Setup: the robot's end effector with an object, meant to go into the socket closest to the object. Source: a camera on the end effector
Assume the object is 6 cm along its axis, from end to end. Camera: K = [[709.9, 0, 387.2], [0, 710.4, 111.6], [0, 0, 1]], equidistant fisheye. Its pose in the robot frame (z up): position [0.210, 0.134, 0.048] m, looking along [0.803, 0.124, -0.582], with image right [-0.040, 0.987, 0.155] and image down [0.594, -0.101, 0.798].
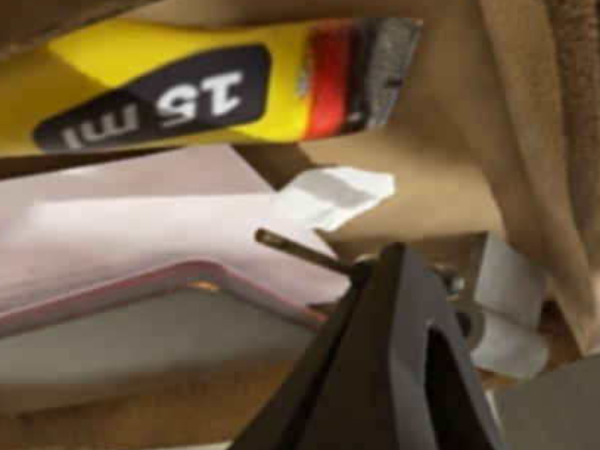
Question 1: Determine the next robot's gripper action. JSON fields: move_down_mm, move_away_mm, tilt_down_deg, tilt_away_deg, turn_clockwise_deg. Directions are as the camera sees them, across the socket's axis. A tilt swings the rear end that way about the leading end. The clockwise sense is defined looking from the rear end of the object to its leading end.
{"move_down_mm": 8.3, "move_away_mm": 7.0, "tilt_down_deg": -8, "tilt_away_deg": 7, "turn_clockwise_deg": 0}
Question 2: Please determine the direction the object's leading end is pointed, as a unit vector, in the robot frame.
[0.81, 0.56, -0.19]
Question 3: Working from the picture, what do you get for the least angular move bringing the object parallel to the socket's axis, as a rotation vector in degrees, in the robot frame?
[6, -9, 0]
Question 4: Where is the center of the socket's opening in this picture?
(457, 327)
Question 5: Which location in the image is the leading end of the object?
(449, 281)
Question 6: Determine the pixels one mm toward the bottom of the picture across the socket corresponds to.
4.3
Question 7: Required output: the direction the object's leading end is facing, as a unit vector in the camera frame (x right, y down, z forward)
[0.49, 0.27, 0.83]
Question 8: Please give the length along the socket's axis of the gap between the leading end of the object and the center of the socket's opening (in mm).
23.4
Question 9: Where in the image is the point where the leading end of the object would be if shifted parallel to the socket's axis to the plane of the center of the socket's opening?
(496, 305)
